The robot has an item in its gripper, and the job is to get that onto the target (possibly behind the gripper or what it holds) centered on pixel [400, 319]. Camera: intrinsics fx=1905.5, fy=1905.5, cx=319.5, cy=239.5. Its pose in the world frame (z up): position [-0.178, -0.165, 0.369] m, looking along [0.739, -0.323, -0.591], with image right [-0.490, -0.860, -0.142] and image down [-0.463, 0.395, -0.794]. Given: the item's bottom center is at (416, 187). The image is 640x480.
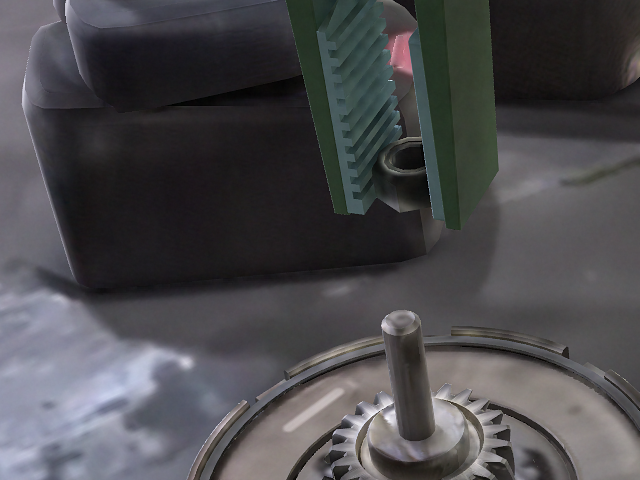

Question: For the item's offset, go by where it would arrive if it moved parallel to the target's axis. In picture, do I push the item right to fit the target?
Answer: No

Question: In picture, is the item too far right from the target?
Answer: Yes

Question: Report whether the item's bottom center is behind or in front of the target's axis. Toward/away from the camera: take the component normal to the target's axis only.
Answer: behind

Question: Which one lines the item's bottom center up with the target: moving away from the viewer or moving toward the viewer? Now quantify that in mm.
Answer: toward, 3.5 mm

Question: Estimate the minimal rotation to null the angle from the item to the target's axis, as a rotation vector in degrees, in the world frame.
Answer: [0, -1, 0]

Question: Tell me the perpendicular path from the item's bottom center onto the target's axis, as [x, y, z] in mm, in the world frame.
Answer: [0.5, 8.7, 0.0]

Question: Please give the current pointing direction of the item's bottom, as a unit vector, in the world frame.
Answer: [-0.02, 0.00, -1.00]

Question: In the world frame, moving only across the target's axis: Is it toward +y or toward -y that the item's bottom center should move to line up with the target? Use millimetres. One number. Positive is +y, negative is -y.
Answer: 8.7

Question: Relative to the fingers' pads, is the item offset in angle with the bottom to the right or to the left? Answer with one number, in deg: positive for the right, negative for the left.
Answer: 0
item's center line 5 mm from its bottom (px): (413, 169)
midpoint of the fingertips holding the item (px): (416, 187)
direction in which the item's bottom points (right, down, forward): [0.15, 0.80, 0.58]
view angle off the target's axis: 51 degrees
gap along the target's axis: 33.9 mm
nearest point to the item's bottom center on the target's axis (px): (382, 201)
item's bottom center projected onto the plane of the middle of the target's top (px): (432, 305)
